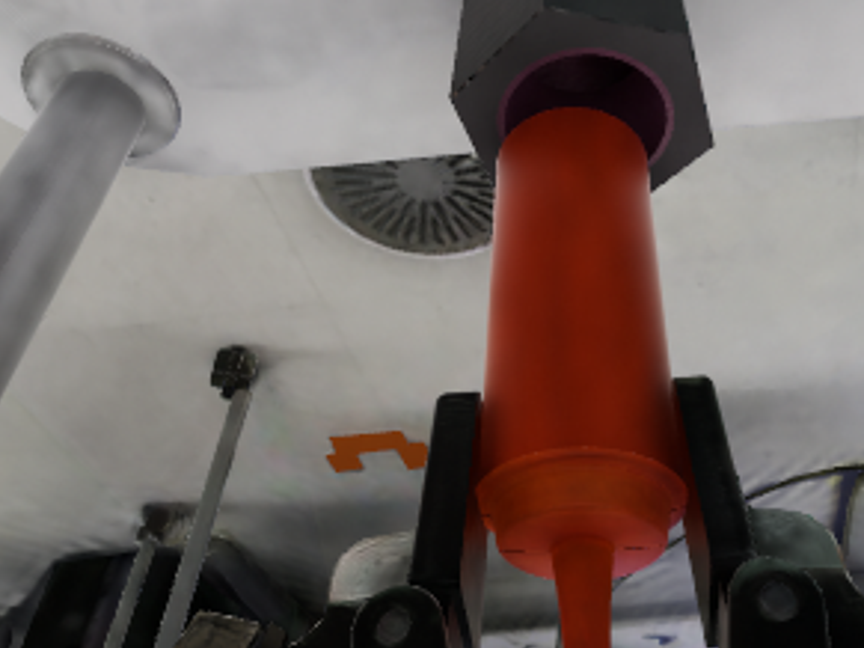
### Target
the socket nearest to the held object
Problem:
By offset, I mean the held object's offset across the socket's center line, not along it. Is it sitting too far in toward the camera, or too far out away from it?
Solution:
Too far out away from it
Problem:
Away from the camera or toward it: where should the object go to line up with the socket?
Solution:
Toward it
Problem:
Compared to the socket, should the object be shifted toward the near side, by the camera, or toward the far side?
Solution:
Toward the near side, 9.8 mm.
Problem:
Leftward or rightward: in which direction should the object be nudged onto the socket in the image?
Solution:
Rightward
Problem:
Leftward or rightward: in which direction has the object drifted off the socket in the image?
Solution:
Leftward
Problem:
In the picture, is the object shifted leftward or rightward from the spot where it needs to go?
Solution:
It's shifted leftward.
